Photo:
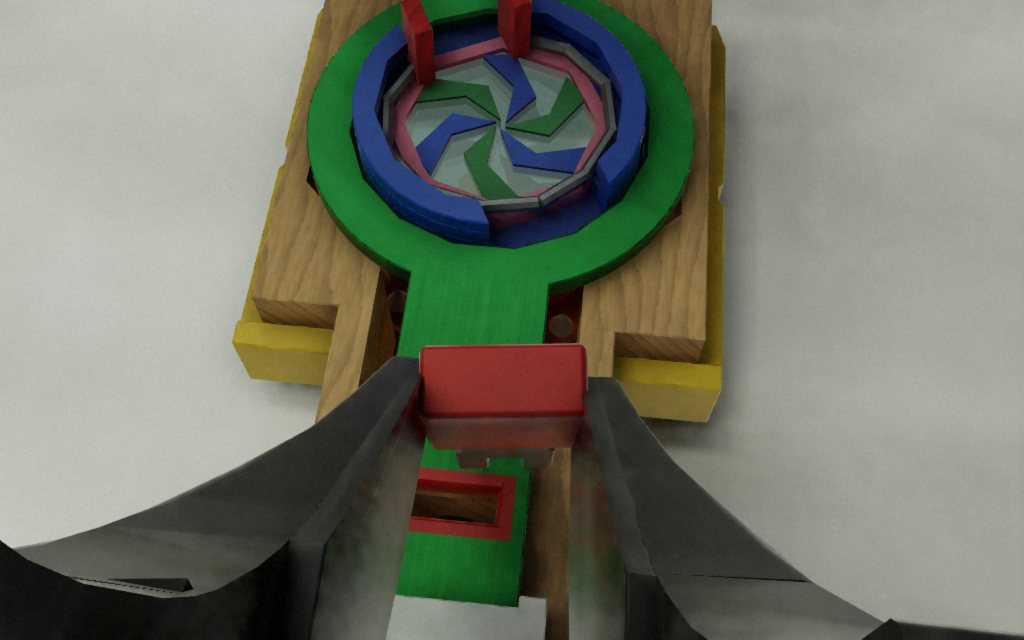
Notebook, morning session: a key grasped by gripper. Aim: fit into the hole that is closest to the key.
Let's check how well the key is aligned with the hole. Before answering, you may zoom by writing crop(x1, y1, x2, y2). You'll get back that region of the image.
crop(320, 230, 670, 580)
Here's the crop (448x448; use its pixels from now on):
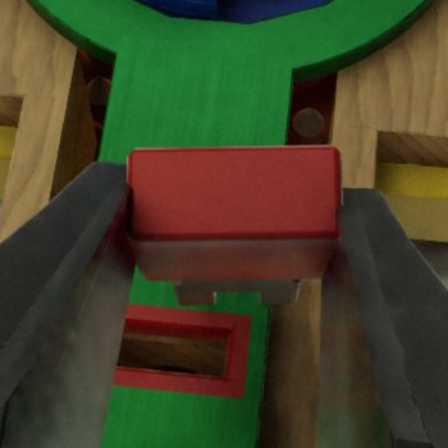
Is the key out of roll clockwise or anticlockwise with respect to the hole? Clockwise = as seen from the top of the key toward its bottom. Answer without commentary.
Anticlockwise
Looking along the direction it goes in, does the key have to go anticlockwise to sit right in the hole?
No
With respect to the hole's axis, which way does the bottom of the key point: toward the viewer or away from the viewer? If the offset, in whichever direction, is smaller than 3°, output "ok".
Away
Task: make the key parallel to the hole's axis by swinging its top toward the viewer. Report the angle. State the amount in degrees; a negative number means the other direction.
-8.9
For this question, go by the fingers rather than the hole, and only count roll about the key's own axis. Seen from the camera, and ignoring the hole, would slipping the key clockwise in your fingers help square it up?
Yes
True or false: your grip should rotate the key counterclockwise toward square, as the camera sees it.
False
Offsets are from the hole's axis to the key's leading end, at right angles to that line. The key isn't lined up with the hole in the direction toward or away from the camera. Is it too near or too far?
Too far
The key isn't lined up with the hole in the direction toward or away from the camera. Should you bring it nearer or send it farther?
Nearer
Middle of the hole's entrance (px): (165, 348)
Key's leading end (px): (237, 292)
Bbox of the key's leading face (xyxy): [185, 279, 289, 305]
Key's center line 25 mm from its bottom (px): (236, 251)
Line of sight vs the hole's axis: 18.1°
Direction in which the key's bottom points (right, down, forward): [0.00, 0.32, 0.95]
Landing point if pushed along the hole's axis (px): (237, 306)
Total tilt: 9.0°
